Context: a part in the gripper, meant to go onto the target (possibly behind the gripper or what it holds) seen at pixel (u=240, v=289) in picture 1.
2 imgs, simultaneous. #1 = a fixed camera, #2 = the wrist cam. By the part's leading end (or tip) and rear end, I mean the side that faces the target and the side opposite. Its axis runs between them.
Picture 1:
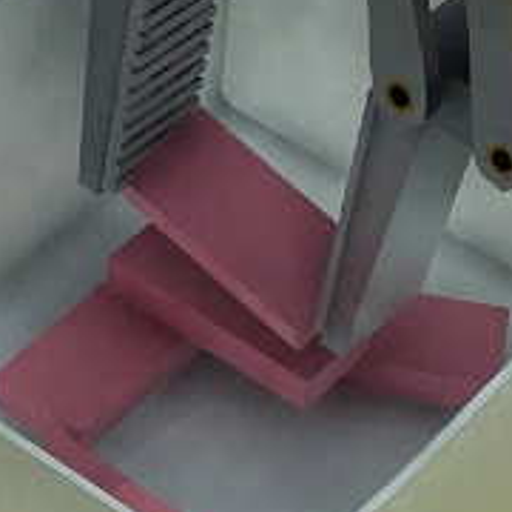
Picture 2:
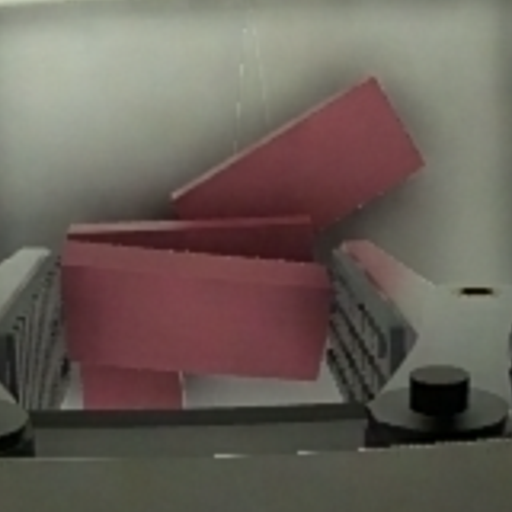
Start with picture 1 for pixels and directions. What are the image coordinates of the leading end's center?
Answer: [250, 237]
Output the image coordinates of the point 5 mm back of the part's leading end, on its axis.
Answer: [247, 222]
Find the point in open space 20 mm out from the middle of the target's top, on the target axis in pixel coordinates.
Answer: [252, 208]
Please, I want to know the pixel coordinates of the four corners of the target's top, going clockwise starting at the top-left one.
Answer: [105, 256], [176, 198], [376, 322], [308, 384]
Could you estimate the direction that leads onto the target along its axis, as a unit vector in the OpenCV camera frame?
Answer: [-0.11, 0.72, 0.68]
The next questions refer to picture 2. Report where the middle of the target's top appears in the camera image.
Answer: [192, 281]
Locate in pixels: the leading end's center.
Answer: [193, 301]
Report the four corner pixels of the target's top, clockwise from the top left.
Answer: [65, 231], [313, 221], [316, 327], [74, 337]
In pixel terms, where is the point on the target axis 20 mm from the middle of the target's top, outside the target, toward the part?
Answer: [190, 313]
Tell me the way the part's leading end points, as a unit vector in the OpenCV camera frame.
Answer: [-0.09, -0.43, 0.90]
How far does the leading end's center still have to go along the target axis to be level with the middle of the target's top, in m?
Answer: 0.013 m
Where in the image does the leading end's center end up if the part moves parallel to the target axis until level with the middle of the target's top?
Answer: [194, 280]
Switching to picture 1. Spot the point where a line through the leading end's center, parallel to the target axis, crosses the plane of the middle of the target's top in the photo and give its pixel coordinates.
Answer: [242, 290]
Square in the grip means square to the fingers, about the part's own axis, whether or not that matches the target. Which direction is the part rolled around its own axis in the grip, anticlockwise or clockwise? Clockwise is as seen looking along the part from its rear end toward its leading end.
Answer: clockwise
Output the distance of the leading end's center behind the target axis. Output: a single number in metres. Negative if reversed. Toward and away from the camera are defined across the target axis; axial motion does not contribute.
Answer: 0.000
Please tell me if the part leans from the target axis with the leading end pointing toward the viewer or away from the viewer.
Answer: away
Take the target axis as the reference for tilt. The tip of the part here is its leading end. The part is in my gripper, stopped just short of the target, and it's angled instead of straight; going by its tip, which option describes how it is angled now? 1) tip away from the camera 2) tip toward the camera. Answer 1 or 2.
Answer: 1
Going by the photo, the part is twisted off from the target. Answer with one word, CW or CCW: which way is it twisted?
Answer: CW
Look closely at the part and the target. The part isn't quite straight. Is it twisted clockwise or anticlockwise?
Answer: clockwise
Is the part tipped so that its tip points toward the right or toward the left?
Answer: Its tip points toward the right.
